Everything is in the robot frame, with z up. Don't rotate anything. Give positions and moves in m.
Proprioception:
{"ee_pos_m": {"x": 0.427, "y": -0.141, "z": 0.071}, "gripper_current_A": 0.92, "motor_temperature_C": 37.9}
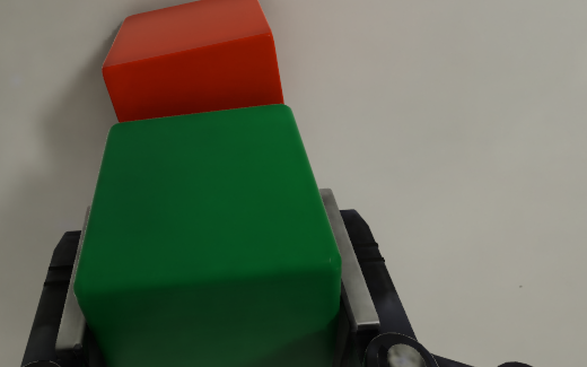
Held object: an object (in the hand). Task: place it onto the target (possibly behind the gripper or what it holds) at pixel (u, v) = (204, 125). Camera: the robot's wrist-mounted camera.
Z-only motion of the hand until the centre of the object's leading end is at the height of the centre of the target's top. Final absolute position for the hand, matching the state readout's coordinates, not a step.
{"x": 0.427, "y": -0.141, "z": 0.065}
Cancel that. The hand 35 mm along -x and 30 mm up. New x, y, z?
{"x": 0.392, "y": -0.141, "z": 0.101}
